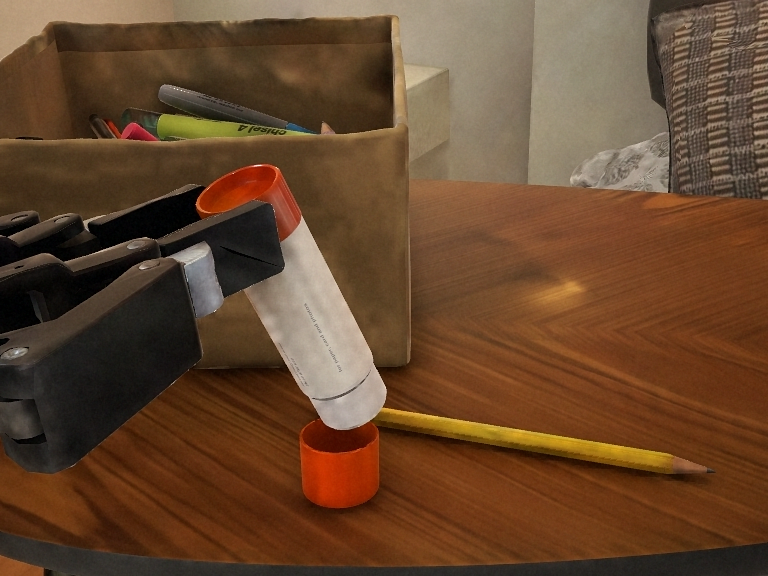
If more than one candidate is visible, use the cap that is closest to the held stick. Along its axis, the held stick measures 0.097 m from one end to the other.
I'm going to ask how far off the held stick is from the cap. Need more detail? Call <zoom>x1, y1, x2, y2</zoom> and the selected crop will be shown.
<zoom>190, 240, 490, 540</zoom>
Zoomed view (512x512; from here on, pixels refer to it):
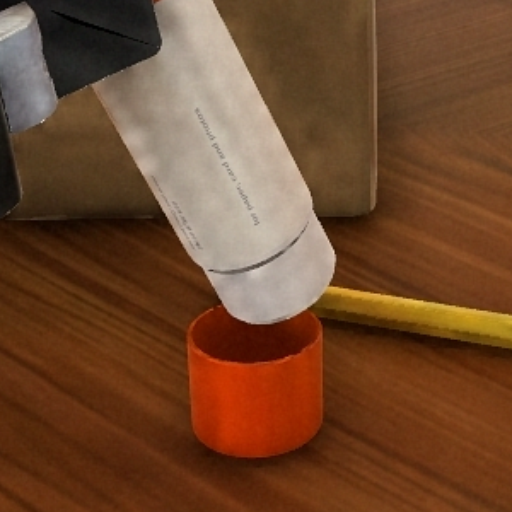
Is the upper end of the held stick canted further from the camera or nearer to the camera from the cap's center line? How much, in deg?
nearer, 10°
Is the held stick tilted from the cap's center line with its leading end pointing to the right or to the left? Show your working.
Leading end at [284, 287]
50 mm back along its center line: [182, 103]
If it were straight, that would be at [276, 62]
The difference has a component of 94.8 px to the left
At about 5.23 px/mm, that's 94.8 / 5.23 = 18.1 mm
Its upper end leans asin(18.1 / 50) = 21° that way, so its leading end points to the right
So: right
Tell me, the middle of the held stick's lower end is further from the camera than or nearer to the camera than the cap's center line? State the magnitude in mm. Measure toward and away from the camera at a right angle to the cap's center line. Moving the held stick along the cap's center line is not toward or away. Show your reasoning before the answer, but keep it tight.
Leading end at [284, 287], cap at [254, 331]
Gap along the axis ≈ 8.9 mm
Pushed straight in, it lands at [285, 324]
Its miss has a component of 5.1 px further from the camera
Scale that way ≈ 2.56 px/mm
Offset = 5.1 / 2.56 = 2.0 mm
So: further, 2.0 mm
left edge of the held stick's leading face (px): [232, 305]
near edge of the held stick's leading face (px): [289, 323]
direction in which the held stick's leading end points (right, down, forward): [0.37, 0.75, 0.54]
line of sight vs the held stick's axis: 53°
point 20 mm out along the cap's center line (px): [250, 245]
